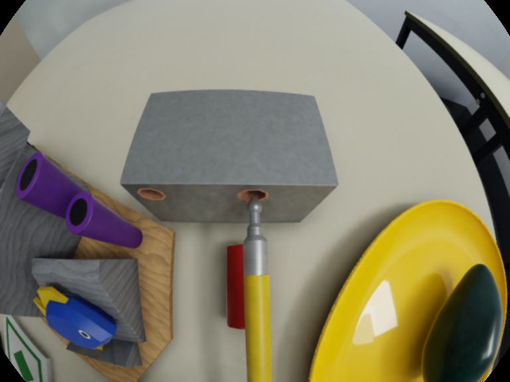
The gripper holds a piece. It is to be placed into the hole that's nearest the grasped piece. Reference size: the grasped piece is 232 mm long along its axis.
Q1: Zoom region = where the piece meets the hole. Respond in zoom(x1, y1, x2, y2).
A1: zoom(210, 170, 310, 270)
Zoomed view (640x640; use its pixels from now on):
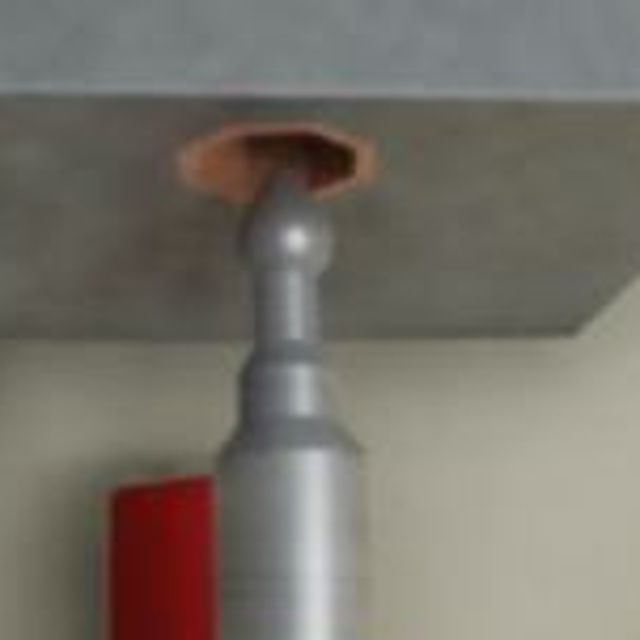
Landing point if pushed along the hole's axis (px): [282, 162]
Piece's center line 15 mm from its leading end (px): [289, 413]

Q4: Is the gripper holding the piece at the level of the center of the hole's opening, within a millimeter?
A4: Yes
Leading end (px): [282, 171]
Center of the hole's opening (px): [276, 165]
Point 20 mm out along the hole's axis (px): [285, 486]
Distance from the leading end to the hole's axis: 1 mm
